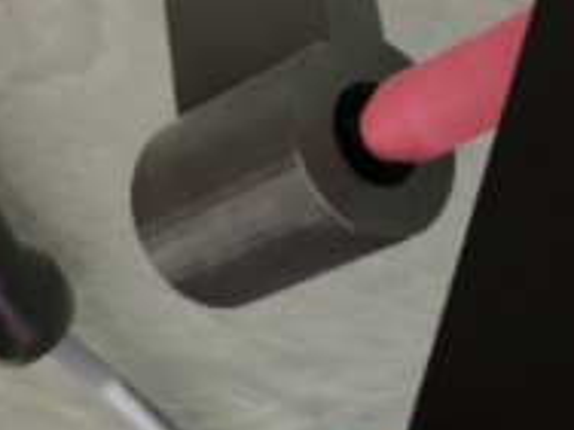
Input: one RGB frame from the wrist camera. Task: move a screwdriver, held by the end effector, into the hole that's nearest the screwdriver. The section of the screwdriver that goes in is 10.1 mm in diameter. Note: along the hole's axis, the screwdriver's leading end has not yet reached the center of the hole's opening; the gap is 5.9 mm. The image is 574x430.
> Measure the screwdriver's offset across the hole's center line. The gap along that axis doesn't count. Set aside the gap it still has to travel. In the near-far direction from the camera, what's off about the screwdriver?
It's too near the camera.
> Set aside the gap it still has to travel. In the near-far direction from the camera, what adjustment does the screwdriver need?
Move it farther from the camera.
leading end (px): (383, 131)
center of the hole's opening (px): (376, 133)
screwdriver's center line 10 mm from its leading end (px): (444, 102)
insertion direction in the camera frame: [-0.67, 0.39, 0.62]
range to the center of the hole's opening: 20.6 cm
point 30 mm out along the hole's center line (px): (562, 46)
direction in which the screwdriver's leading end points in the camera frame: [-0.68, 0.40, 0.62]
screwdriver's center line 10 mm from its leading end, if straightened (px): (444, 102)
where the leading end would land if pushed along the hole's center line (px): (349, 147)
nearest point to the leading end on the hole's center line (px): (410, 117)
